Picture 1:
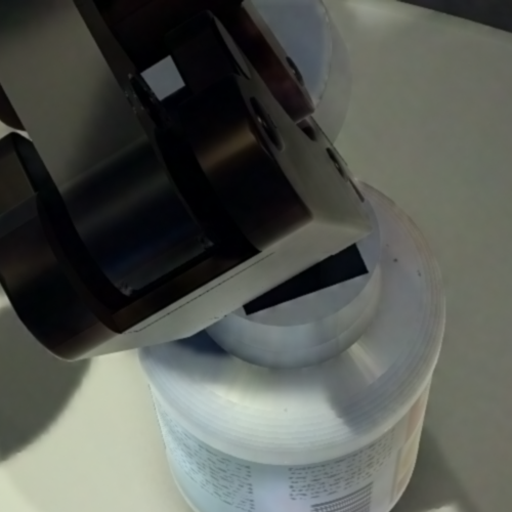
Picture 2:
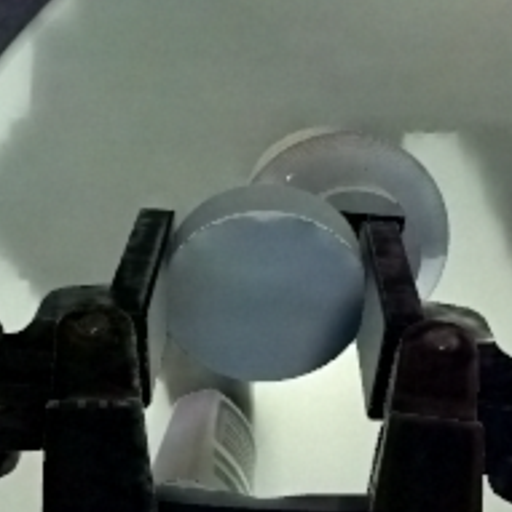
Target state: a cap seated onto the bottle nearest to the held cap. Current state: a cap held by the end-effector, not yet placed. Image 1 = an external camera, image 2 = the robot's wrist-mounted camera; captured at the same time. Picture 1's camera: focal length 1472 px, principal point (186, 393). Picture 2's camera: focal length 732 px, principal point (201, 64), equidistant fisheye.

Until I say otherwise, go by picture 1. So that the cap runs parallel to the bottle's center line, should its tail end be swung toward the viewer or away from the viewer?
Away
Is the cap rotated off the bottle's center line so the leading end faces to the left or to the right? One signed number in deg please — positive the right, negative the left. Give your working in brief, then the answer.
Leading end at (231, 96)
10 mm back along its center line: (209, 69)
If it were straight, that would be at (228, 59)
The difference has a component of 19.6 px to the left
At about 6.55 px/mm, that's 19.6 / 6.55 = 3.0 mm
Its tail end leans asin(3.0 / 10) = 17° that way, so its leading end points to the right
Answer: 17
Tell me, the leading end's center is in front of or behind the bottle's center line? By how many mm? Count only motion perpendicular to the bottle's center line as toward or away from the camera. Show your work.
Picture 1: leading end at (231, 96), bottle at (284, 240)
Picture 2: leading end at (264, 271), bottle at (353, 259)
Let g be the gap along the axis, d the offset away from picture 1's camera, and s the offset to the right in picture 1
s ≈ -7.1 mm
In picture 1 it looks 23.1 mm out along the axis: 0.47 g + 0.88 d + 0.03 s = 23.1
In picture 2 it looks -6.5 mm out along the axis: 0.23 g - 0.78 d - 0.59 s = -6.5
Solving: g = 15.4 mm, d = 18.3 mm
Answer: Behind, 18.3 mm
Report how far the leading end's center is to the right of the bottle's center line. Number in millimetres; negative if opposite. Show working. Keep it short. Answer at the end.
Leading end at (231, 96), bottle at (284, 240)
Gap along the axis ≈ 15.2 mm
Pushed straight on, it lands at (236, 147)
Its miss has a component of 42.8 px to the left
Scale that way ≈ 6.04 px/mm
Offset = 42.8 / 6.04 = 7.1 mm
Answer: -7.1
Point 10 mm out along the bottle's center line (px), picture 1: (283, 209)
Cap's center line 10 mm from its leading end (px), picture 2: (264, 298)
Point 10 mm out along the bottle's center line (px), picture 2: (358, 268)
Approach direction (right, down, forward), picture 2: [0.09, 0.06, 0.99]
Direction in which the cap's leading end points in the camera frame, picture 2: [0.09, -0.26, 0.96]
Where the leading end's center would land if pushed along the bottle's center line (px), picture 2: (265, 256)
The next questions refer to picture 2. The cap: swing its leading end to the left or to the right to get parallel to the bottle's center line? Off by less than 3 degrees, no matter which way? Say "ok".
ok
